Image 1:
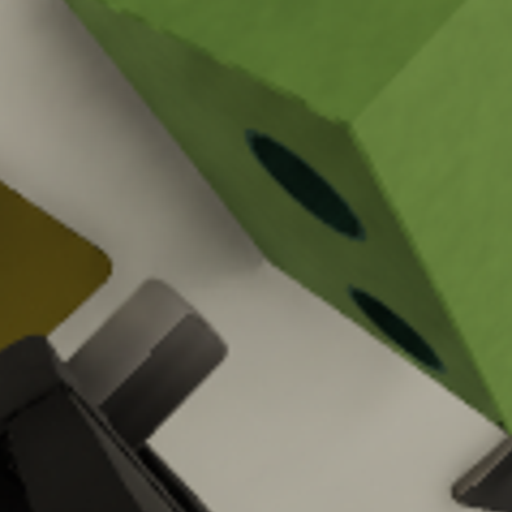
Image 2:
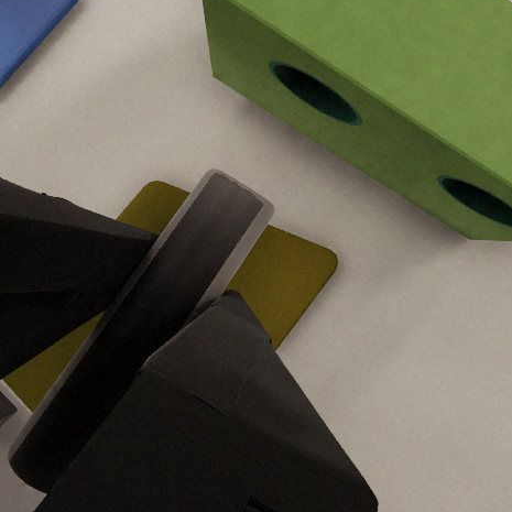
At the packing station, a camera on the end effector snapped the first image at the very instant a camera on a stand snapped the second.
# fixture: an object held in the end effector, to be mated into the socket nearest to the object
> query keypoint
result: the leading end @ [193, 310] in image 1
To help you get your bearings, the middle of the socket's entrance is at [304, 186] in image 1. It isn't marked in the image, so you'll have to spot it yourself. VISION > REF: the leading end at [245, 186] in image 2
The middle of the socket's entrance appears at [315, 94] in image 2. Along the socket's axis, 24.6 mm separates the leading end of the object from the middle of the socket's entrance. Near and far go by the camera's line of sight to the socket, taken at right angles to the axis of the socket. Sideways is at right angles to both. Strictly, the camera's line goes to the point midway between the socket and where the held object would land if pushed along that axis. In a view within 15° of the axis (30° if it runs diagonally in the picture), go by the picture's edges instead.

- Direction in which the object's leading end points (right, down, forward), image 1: [0.69, -0.72, 0.04]
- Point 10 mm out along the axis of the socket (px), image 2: [290, 132]
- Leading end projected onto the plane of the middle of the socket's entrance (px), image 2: [310, 89]
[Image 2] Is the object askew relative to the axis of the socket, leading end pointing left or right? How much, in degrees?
0°
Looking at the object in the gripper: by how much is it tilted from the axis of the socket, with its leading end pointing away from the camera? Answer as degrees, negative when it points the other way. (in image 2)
-2
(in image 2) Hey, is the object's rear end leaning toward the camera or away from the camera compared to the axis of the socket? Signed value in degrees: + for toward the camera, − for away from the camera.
-2
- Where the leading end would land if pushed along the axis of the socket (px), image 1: [307, 185]
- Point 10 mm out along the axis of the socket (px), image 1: [259, 235]
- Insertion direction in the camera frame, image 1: [0.67, -0.74, 0.05]
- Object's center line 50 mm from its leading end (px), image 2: [81, 423]
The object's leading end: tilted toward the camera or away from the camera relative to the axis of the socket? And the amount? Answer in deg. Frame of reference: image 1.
Toward, 1°
